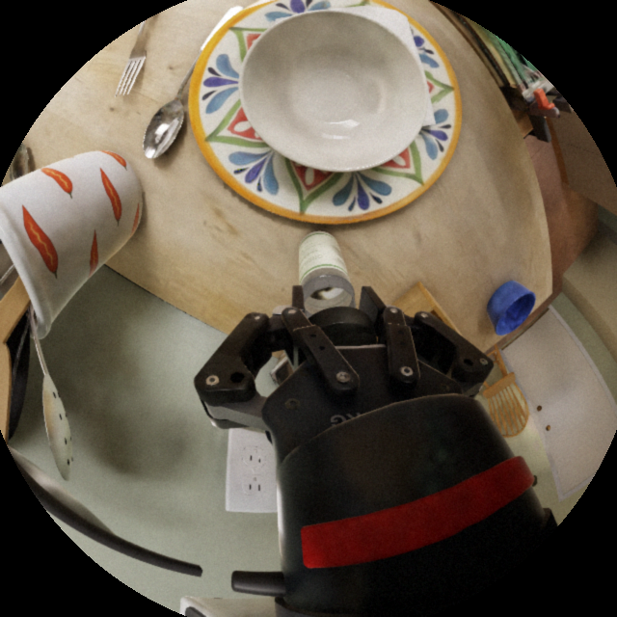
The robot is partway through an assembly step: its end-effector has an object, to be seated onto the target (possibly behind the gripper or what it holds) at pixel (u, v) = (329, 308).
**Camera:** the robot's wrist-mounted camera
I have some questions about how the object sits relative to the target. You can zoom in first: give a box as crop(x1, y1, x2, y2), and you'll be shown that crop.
crop(260, 230, 390, 360)
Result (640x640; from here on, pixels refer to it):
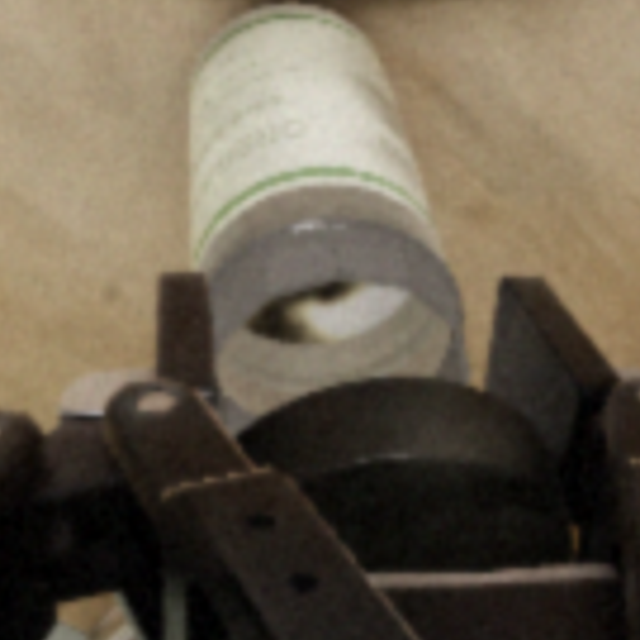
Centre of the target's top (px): [338, 385]
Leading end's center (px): [377, 509]
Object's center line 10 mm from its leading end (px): [387, 566]
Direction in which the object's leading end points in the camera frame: [-0.06, -0.68, 0.73]
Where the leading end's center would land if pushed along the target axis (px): [347, 360]
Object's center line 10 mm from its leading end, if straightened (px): [387, 565]

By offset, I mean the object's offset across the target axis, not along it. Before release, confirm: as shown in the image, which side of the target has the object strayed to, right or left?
Right

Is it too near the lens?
Yes

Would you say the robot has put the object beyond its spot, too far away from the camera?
No
